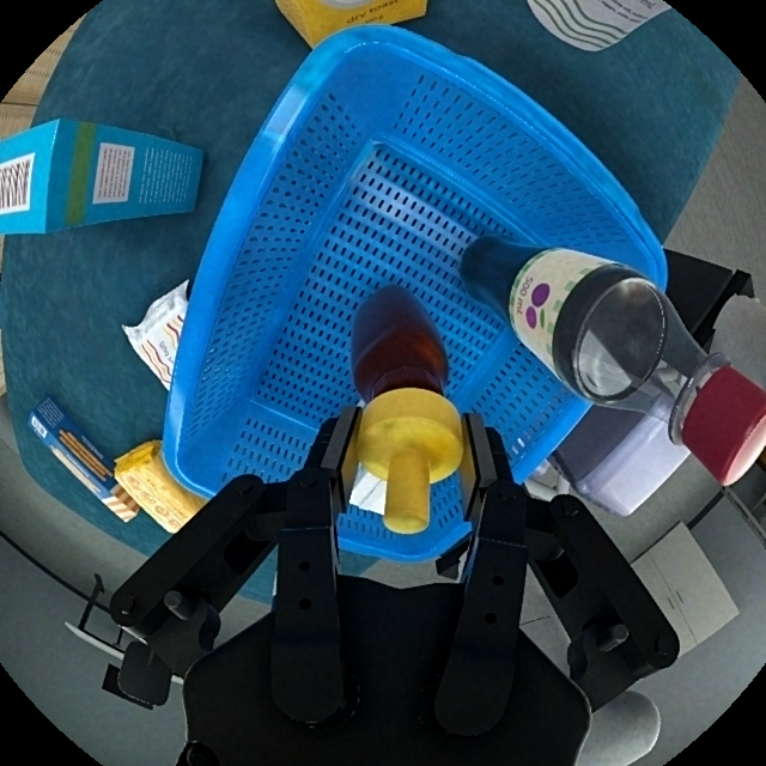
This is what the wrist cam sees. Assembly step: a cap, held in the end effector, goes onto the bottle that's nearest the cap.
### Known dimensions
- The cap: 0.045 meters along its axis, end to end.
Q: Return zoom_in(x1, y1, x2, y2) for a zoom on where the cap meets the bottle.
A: zoom_in(290, 320, 520, 550)
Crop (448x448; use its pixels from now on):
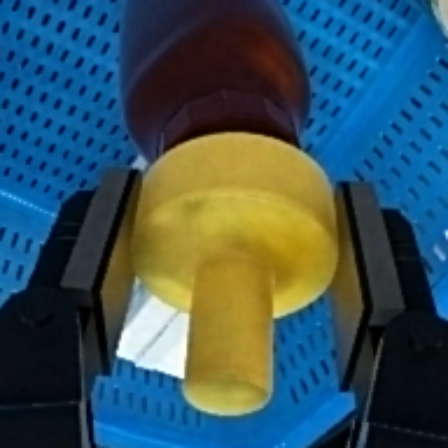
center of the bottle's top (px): [233, 176]
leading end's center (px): [236, 206]
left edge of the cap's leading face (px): [143, 213]
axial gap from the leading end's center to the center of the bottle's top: 14.9 mm
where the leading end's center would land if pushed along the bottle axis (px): [228, 167]
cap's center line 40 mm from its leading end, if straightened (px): [265, 351]
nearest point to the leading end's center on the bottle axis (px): [241, 215]

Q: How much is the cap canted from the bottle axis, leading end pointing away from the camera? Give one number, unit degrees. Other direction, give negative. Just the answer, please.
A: -8

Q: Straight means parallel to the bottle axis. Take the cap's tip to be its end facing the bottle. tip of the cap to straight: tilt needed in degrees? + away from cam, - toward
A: +8°

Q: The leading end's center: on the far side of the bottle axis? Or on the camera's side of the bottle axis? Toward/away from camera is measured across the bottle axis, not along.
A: camera's side

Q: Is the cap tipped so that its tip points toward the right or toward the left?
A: Its tip points toward the right.

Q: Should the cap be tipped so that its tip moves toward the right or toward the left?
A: Its tip should move toward the left.
